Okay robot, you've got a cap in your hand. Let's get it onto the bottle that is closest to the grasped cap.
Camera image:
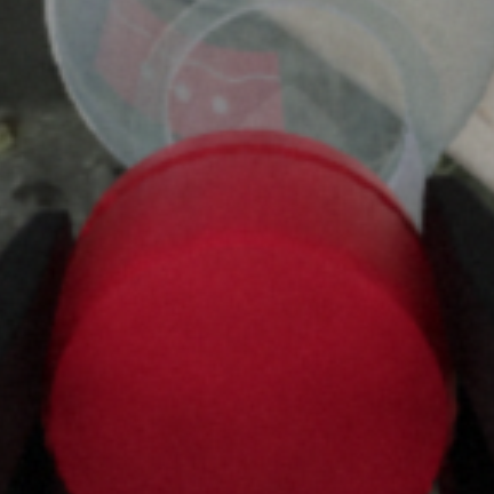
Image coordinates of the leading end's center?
(249, 296)

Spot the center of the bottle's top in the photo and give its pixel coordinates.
(294, 199)

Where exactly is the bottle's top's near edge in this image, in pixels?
(288, 76)

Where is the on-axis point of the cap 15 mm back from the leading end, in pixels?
(248, 401)

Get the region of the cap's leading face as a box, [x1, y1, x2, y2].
[67, 127, 432, 452]

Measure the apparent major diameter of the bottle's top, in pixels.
267 px

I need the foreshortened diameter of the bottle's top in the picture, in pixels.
236 px

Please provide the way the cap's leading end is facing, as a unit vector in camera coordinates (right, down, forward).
[0.01, -0.28, 0.96]

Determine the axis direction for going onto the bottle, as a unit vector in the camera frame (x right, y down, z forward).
[-0.01, -0.31, 0.95]

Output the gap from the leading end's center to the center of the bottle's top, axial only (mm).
10.2 mm

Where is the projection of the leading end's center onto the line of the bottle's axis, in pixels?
(299, 258)

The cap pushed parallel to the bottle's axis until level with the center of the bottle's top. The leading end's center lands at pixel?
(248, 235)

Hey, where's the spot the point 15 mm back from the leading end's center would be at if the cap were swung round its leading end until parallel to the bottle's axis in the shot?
(251, 407)

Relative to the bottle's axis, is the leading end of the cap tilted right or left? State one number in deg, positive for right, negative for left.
1

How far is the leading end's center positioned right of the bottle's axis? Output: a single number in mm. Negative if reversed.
-4.5

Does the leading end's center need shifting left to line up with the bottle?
no

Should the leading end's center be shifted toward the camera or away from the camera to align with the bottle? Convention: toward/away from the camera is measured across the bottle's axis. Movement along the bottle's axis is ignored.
toward

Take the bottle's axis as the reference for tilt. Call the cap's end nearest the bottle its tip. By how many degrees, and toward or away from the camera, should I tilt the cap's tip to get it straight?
2 degrees, toward the camera.

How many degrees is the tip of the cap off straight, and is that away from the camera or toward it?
2°, away from the camera
